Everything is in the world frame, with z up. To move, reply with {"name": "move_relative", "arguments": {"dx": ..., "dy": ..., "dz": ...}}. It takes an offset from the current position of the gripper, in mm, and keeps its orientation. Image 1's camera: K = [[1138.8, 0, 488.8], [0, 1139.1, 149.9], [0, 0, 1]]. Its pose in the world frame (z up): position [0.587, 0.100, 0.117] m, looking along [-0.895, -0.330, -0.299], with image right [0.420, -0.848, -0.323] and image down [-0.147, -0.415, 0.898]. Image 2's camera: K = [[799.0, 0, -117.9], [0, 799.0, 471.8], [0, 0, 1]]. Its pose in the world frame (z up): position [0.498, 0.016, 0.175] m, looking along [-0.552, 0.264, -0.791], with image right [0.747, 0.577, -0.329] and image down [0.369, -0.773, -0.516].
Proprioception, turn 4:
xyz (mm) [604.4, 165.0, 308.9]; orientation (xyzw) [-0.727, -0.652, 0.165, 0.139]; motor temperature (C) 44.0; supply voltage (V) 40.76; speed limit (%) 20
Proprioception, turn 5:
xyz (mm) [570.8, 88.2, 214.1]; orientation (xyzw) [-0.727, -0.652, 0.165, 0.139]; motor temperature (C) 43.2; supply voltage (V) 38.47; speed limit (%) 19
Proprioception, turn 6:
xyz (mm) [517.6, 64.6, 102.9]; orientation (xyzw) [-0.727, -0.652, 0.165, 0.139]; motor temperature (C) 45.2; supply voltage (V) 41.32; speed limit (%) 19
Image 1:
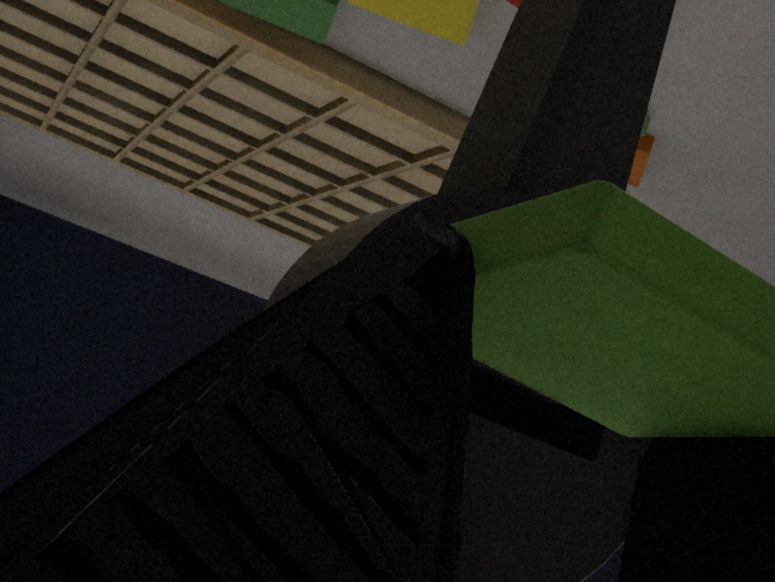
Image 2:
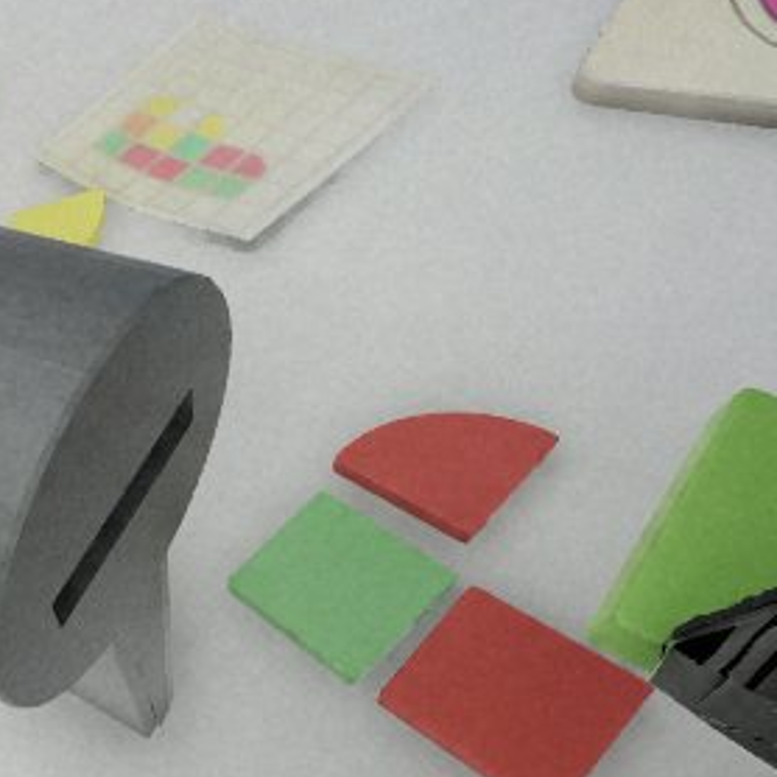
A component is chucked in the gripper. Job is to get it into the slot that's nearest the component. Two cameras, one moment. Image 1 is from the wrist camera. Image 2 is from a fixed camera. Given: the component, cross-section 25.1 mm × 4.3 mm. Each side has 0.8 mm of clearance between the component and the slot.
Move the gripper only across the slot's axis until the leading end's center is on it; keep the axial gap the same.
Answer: {"name": "move_relative", "arguments": {"dx": 0.0, "dy": -17.4, "dz": -0.9}}
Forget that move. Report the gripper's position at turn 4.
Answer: [604.4, 165.0, 308.9]
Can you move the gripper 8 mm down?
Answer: {"name": "move_relative", "arguments": {"dx": 0.0, "dy": 0.0, "dz": -8.0}}
